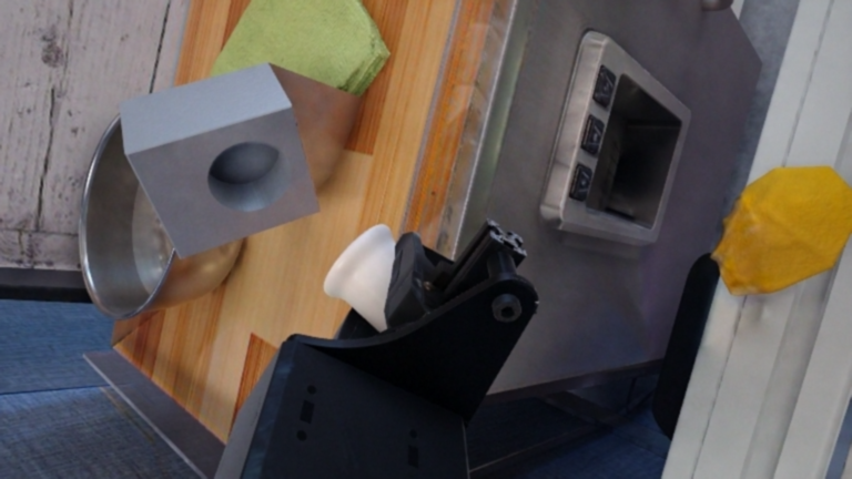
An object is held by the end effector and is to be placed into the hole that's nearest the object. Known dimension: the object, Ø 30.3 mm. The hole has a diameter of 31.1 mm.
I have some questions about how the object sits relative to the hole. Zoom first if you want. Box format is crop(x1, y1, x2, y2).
crop(110, 0, 460, 350)
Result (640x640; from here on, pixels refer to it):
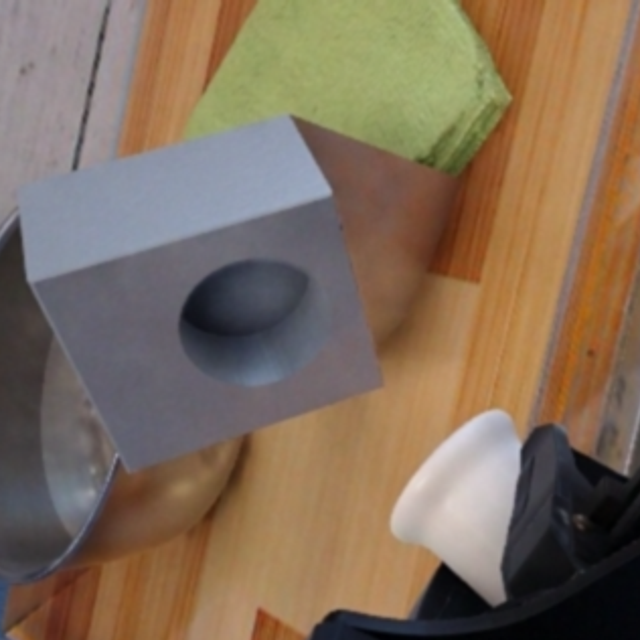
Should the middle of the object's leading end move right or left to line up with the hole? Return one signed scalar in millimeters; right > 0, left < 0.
-21.6
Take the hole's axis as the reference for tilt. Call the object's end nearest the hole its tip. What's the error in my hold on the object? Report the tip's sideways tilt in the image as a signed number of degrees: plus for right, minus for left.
-22.0°
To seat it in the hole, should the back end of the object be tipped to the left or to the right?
left
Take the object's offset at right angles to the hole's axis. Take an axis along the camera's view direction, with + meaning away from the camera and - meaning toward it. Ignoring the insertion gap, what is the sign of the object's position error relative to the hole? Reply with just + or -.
+
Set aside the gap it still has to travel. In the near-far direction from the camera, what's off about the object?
It's too far from the camera.
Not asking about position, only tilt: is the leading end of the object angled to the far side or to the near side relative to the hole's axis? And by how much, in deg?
Near side, 27.8 deg
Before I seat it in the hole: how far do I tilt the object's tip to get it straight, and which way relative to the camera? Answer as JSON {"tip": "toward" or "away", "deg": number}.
{"tip": "away", "deg": 27.8}
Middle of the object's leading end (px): (446, 470)
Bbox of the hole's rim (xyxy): [178, 258, 331, 385]
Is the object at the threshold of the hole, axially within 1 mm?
No
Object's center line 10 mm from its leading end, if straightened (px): (464, 504)
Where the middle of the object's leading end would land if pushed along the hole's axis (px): (367, 318)
